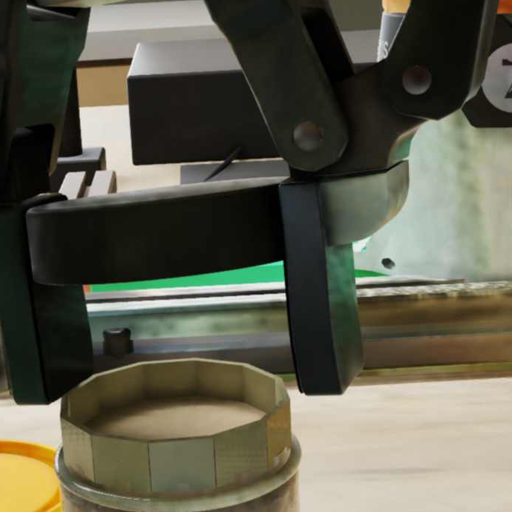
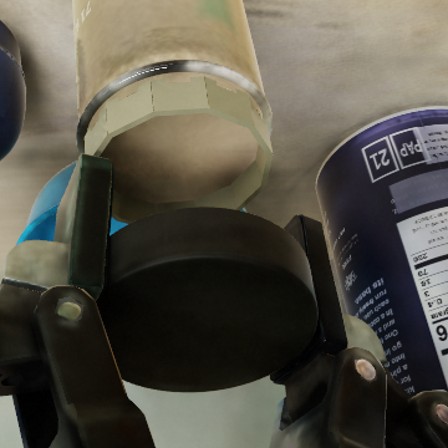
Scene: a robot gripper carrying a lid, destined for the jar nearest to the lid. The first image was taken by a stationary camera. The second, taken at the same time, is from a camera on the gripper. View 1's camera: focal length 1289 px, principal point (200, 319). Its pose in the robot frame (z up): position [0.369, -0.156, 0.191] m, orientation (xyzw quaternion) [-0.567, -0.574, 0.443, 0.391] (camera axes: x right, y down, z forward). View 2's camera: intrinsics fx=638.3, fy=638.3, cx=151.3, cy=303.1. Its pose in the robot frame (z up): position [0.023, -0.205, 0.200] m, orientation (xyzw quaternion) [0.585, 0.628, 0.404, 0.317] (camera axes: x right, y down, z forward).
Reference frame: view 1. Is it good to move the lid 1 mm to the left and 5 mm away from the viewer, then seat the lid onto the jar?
No. Tilt the lid's rear end 3.7° to the right and 9.6° toward the viewer, pivoting on its leading end. Then make that move, and push it straight on.

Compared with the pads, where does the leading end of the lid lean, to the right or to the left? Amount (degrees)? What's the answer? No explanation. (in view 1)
right, 0.7°

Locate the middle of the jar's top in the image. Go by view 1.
(173, 396)

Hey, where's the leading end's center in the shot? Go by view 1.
(172, 265)

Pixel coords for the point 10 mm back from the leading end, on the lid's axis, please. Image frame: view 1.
(165, 210)

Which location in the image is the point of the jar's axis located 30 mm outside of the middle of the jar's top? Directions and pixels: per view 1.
(164, 244)

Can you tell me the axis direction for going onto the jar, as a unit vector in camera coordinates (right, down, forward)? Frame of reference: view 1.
[0.05, 0.95, 0.30]

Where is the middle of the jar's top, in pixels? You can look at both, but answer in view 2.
(179, 176)

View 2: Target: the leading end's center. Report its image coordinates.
(195, 287)

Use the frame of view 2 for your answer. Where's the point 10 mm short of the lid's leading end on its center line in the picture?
(197, 323)

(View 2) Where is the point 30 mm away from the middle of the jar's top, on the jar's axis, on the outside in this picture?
(192, 287)

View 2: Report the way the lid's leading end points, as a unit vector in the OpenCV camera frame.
[-0.01, -0.79, 0.62]

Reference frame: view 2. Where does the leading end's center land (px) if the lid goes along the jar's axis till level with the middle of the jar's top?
(183, 189)

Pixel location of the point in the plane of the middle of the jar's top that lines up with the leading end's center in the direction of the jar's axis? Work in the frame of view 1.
(181, 405)

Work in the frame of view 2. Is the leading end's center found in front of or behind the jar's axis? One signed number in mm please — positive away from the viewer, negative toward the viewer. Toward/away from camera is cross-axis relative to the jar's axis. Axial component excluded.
+5

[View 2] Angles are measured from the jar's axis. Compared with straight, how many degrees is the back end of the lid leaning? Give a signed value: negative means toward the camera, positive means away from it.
-10.0°

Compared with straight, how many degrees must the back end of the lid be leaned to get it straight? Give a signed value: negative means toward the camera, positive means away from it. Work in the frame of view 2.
+10.0°
